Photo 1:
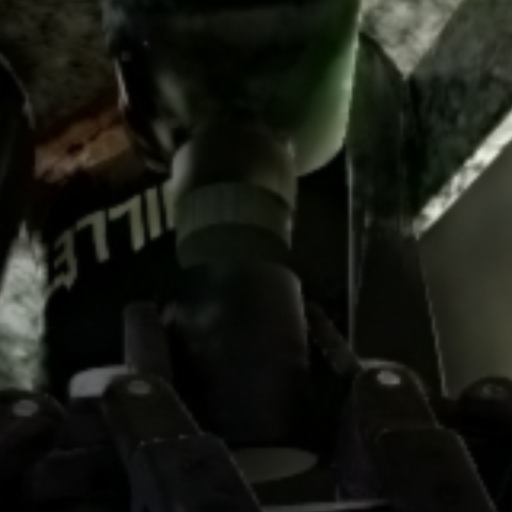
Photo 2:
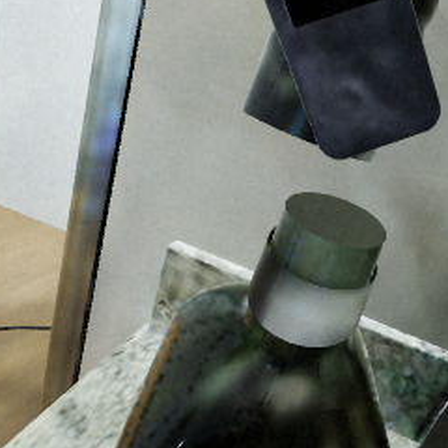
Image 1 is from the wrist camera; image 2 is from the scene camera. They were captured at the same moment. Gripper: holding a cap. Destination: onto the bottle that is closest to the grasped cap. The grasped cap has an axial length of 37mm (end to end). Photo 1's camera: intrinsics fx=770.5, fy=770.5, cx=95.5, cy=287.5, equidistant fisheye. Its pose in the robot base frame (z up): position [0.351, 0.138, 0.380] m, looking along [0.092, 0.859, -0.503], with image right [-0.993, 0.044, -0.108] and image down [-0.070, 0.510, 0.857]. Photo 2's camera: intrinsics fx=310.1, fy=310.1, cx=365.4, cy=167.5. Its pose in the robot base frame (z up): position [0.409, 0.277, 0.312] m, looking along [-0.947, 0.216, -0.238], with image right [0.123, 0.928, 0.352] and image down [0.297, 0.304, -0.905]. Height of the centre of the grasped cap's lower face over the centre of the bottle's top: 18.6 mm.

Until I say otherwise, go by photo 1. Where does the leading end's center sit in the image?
(227, 294)
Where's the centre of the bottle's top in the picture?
(233, 256)
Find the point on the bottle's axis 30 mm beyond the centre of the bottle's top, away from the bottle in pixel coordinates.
(230, 370)
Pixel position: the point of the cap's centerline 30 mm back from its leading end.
(240, 431)
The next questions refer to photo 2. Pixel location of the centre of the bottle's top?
(337, 216)
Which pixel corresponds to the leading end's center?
(310, 135)
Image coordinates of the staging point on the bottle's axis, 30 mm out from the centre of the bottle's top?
(379, 106)
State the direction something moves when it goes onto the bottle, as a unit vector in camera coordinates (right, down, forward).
[-0.35, 0.91, 0.24]
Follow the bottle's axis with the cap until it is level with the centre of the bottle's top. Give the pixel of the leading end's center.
(286, 206)
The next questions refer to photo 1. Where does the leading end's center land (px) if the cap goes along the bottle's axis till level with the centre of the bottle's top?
(228, 223)
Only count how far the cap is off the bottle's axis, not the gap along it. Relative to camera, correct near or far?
Far
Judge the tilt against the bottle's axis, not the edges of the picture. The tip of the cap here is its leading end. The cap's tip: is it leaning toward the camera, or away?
toward
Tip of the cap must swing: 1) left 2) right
2
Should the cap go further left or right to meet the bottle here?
right
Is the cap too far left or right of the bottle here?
left
